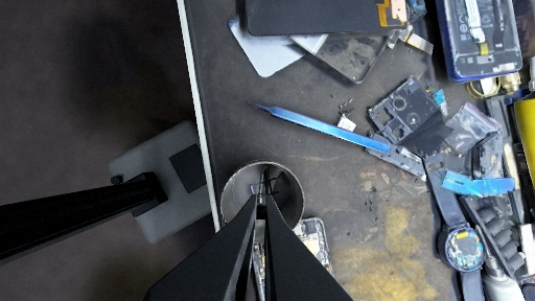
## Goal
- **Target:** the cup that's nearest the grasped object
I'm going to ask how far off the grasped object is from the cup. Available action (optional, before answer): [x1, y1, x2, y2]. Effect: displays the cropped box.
[160, 120, 340, 300]
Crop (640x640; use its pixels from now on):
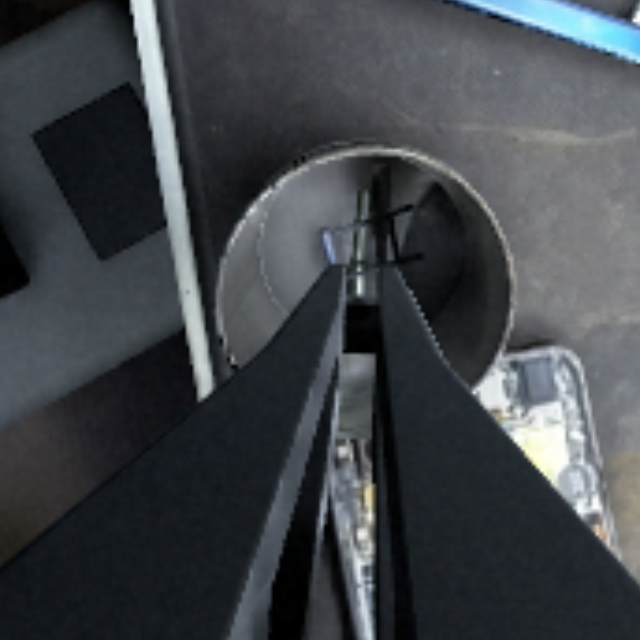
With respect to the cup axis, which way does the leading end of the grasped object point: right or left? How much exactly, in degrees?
Hard to tell from this view: probably between 8.0° left and 27.0° right. A closer look or another angle would help.
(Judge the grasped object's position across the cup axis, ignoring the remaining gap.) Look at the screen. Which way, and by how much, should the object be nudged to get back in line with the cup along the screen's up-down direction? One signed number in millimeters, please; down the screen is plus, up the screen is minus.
-3 mm
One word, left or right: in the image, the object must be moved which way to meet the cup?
right
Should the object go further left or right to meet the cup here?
right
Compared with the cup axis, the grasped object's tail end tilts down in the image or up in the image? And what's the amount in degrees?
Can't tell exactly from this view: somewhere between 3.0° up and 31.0° down. I'd look again from closer, or from another side.
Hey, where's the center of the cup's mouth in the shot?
(366, 293)
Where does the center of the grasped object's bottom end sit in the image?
(360, 319)
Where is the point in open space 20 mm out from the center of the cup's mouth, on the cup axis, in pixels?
(369, 322)
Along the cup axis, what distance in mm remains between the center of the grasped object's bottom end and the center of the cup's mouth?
Can't tell exactly when looking along the axis: probably 0 to 10 mm. A side view would settle it.
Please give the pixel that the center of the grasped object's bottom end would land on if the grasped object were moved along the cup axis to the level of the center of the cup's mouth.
(360, 310)
